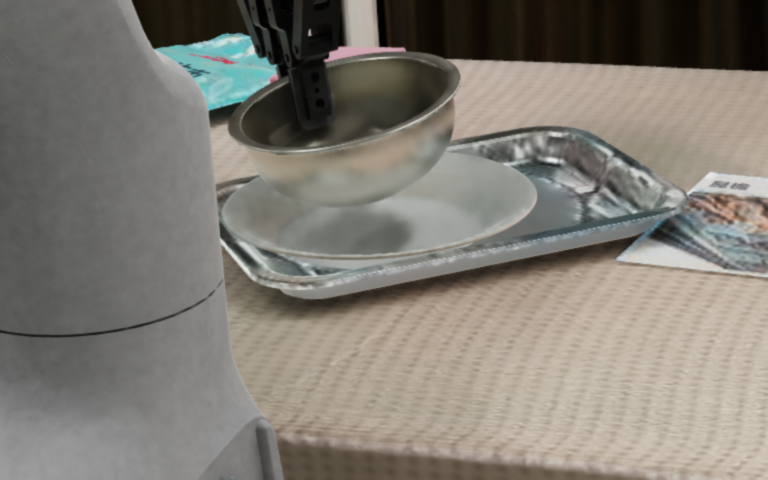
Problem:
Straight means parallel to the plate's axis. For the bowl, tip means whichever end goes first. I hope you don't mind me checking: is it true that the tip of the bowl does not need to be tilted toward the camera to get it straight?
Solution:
No
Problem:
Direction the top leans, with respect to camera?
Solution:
Toward the camera.
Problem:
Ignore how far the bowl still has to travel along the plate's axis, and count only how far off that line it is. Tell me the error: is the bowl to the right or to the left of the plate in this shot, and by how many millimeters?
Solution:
To the left, 7 millimeters
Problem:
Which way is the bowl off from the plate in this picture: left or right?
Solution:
left
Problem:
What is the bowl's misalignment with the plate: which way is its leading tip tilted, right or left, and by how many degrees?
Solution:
Right, 9 degrees
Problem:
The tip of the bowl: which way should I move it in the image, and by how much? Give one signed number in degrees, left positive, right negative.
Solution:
9°
